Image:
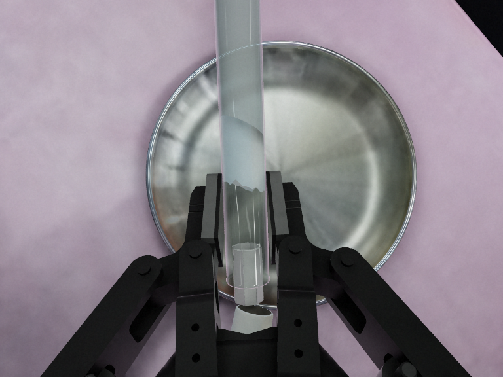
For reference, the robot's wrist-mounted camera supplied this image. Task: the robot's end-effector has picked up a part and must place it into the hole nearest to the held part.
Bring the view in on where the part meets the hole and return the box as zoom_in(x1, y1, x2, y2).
zoom_in(180, 200, 320, 340)
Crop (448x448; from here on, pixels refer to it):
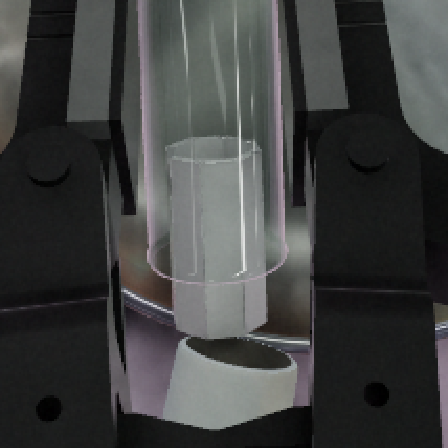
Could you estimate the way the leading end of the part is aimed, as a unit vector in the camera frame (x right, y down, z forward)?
[0.04, 0.99, 0.14]
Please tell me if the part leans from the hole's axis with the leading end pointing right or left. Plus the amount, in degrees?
Right, 12 deg
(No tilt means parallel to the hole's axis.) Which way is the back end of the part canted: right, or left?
It's canted left.
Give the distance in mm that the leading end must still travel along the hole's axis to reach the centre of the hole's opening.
3.8 mm
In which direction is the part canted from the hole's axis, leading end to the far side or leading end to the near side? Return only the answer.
Far side
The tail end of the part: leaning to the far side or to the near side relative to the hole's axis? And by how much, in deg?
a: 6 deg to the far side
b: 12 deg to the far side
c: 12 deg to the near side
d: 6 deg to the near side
c
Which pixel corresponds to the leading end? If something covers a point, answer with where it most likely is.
(219, 317)
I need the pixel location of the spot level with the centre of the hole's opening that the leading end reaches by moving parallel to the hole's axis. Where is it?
(215, 343)
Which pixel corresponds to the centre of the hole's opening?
(238, 351)
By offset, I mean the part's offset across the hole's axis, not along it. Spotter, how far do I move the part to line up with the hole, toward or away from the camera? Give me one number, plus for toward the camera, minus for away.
+2.1 mm
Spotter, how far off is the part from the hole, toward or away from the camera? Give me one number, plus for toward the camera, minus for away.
-2.1 mm
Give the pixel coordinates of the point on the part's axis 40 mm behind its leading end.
(209, 55)
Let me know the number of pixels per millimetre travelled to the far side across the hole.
1.7
